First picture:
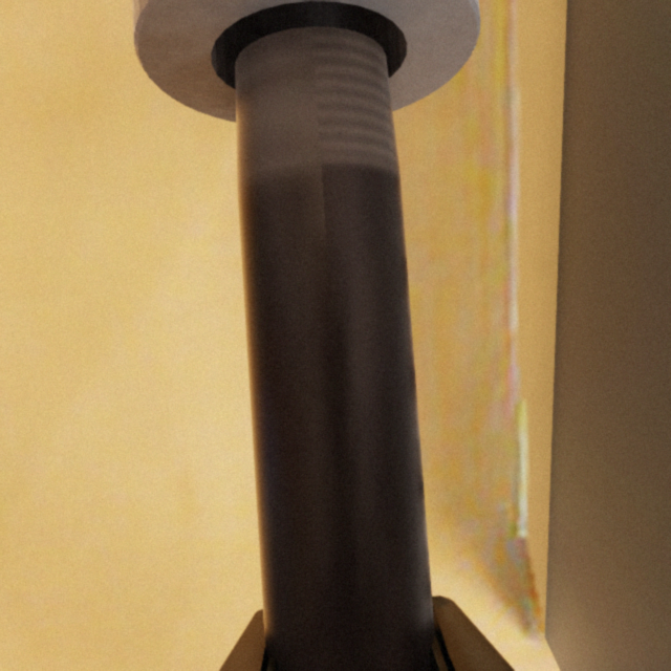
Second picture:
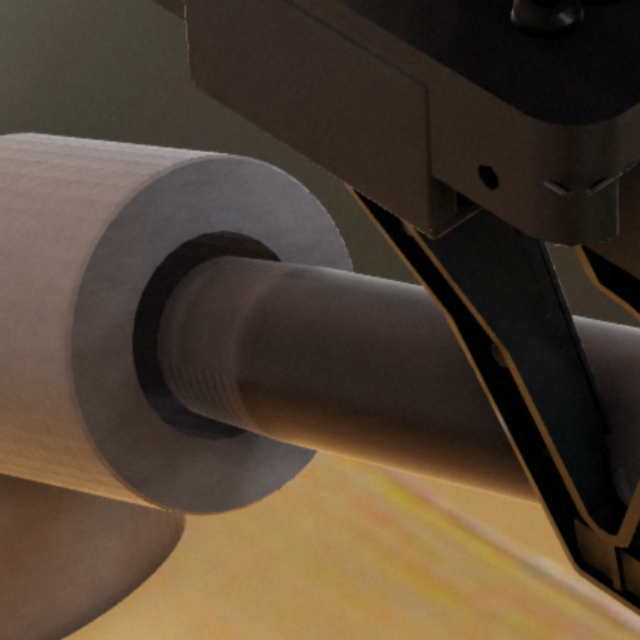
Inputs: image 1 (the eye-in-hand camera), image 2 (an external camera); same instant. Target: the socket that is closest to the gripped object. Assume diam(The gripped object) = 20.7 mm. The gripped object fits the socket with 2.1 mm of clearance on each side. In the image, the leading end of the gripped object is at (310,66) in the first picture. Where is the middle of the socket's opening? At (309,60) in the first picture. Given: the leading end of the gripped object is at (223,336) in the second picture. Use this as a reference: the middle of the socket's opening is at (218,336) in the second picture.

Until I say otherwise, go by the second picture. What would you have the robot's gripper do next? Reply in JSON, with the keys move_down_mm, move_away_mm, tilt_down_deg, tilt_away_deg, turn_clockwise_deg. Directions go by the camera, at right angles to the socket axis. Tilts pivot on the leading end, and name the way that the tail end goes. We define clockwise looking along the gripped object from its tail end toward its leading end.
{"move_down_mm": 0.0, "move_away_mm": -0.1, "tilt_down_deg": -2, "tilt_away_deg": -1, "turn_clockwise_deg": 0}
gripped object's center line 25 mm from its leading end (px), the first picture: (324,258)
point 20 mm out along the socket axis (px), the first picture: (320,211)
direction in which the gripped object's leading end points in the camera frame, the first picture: [-0.07, -1.00, 0.05]
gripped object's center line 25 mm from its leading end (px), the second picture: (354,365)
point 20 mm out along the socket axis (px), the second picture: (320,352)
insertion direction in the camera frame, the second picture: [-0.58, -0.11, 0.80]
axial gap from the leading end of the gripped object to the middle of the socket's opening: 1 mm
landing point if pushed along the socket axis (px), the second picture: (219,336)
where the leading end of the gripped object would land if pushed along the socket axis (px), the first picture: (310,60)
